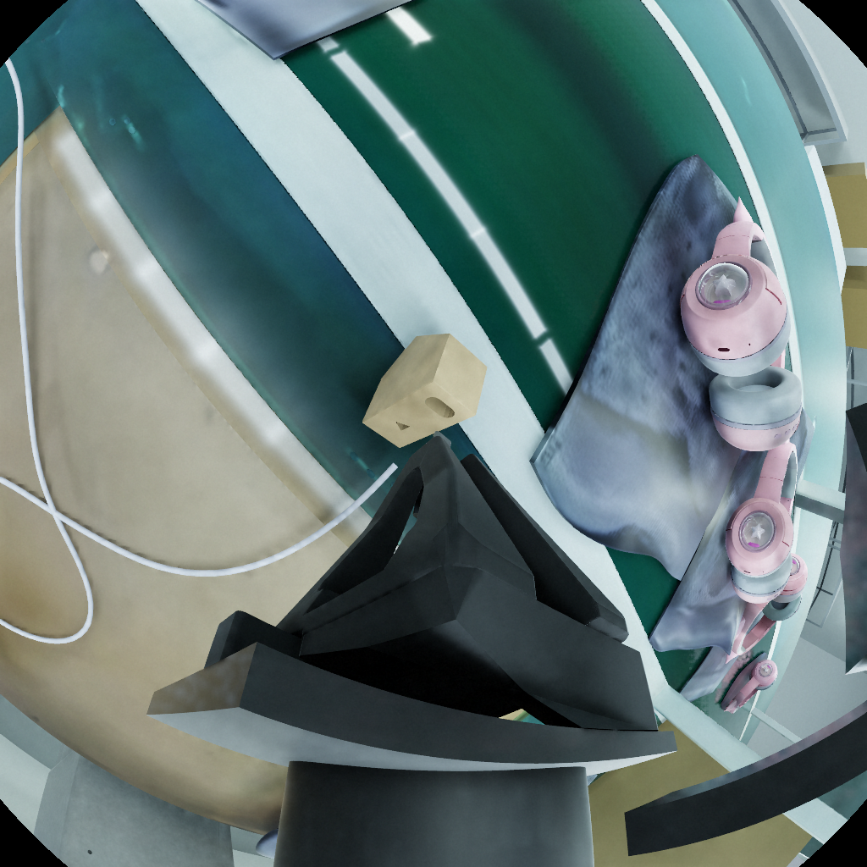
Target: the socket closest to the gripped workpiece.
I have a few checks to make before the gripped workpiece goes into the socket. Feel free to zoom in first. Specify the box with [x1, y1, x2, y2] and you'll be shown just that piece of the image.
[400, 380, 500, 480]
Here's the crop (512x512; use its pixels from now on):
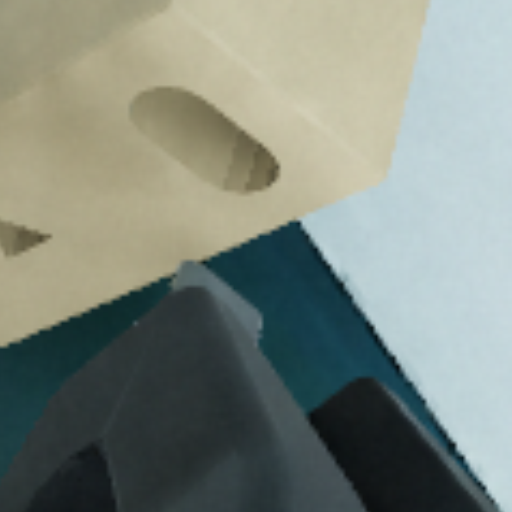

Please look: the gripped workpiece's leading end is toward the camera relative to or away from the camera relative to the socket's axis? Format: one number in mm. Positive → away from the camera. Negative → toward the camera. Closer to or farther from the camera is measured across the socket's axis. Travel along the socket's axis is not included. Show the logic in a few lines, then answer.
Leading end at (220, 294), socket at (204, 141)
Gap along the axis ≈ 10.1 mm
Pushed straight in, it lands at (252, 186)
Its miss has a component of 29.0 px away from the camera
Scale that way ≈ 7.83 px/mm
Offset = 29.0 / 7.83 = 3.7 mm
=> 3.7
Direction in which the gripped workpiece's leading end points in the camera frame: [0.24, -0.73, 0.64]
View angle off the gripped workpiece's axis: 51 degrees
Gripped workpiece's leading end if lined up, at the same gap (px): (170, 249)
